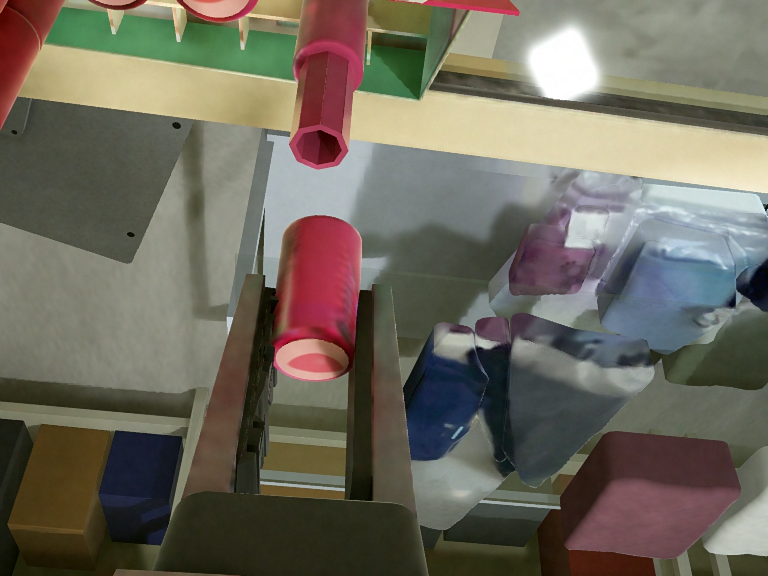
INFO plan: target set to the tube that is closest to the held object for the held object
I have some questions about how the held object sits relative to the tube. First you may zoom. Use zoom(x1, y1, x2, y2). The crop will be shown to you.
zoom(110, 0, 490, 380)
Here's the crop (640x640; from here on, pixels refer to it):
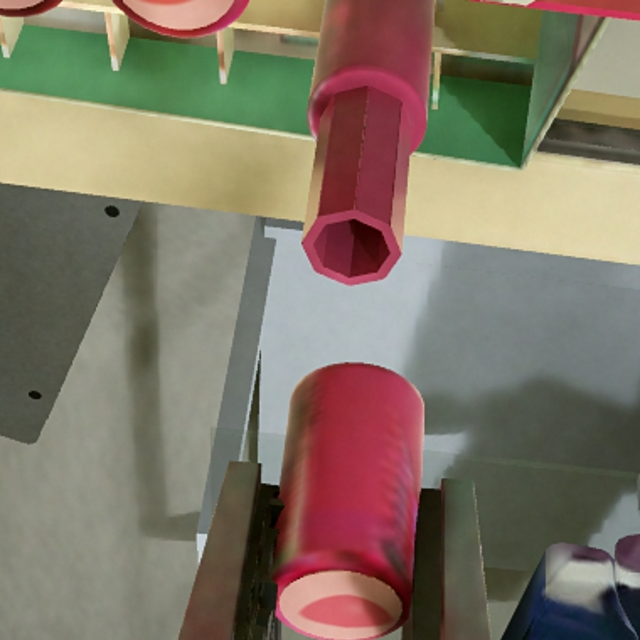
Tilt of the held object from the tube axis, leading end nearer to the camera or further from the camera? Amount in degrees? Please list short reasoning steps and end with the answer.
If it were straight, the held object would be seen about 48° from end-on
It's seen about 48° from end-on
Its tail end leans 48 - 48 = 0°
So: 0 degrees
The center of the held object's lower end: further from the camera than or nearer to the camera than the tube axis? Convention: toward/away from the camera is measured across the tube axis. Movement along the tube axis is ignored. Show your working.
Leading end at (357, 406), tube at (352, 248)
Gap along the axis ≈ 18.3 mm
Pushed straight on, it lands at (367, 306)
Its miss has a component of 55.3 px further from the camera
Scale that way ≈ 5.67 px/mm
Offset = 55.3 / 5.67 = 9.8 mm
So: further
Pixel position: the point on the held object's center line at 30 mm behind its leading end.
(340, 605)
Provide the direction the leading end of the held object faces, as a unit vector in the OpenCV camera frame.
[0.02, -0.78, 0.62]
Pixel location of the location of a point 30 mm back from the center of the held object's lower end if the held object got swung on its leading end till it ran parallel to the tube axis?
(337, 603)
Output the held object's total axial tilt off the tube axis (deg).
1 degree
